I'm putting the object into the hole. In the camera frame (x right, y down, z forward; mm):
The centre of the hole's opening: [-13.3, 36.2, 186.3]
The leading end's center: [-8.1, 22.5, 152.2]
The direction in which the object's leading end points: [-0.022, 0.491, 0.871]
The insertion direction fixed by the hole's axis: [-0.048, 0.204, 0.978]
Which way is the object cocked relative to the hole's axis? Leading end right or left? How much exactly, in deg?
Right, 1°

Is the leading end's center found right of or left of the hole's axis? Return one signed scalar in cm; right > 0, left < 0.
+0.3

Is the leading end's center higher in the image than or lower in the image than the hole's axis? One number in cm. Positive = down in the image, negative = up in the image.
-0.6

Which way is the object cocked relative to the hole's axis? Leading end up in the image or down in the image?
Down
